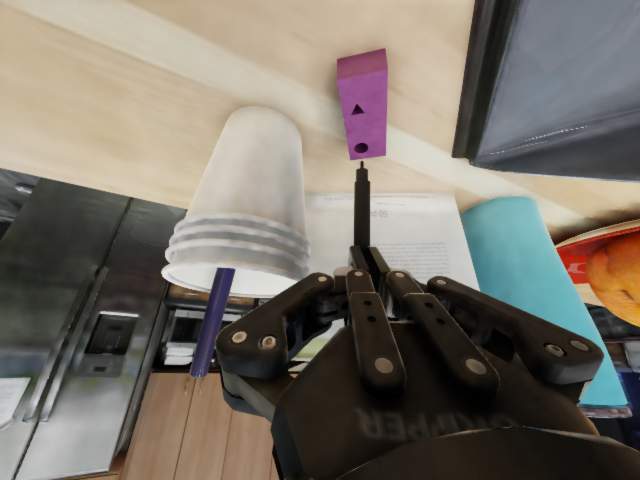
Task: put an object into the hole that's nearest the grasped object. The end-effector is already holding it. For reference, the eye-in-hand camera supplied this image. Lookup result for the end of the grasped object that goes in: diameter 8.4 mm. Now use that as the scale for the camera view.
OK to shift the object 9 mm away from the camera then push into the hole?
Not yet. That move goes the wrong way. Tilt the object's back end 3° right and 17° towards the camera, pivoting on its leading end. Shift the object 9 mm towards the camera. Then push it straight in.
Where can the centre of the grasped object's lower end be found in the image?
[362, 161]
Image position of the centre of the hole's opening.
[361, 148]
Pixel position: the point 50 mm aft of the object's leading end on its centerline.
[361, 230]
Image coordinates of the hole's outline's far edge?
[361, 153]
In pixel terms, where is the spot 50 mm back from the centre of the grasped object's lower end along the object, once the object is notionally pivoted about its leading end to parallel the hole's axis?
[364, 223]
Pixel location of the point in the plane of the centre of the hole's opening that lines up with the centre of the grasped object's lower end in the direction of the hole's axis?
[361, 157]
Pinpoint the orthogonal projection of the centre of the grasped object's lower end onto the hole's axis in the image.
[361, 151]
